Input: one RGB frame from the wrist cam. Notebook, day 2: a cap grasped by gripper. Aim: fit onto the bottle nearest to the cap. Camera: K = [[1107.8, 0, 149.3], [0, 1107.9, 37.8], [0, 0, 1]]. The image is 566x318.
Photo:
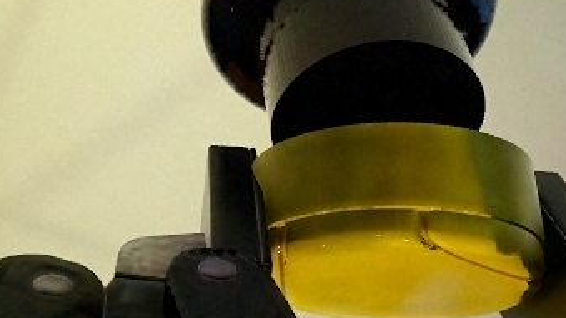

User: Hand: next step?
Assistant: Tilt the cap's back end 12 degrees right and 21 degrees towards the camera, pivoting on its leading end. Then slide it straight on.
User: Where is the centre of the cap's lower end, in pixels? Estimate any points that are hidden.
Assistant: x=388, y=174
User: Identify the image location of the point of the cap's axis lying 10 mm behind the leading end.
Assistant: x=391, y=242
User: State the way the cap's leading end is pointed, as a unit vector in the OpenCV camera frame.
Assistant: [0.06, -0.89, 0.45]
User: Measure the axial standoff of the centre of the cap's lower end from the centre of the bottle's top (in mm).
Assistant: 10.5
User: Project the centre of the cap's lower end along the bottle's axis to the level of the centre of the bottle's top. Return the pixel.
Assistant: x=375, y=123
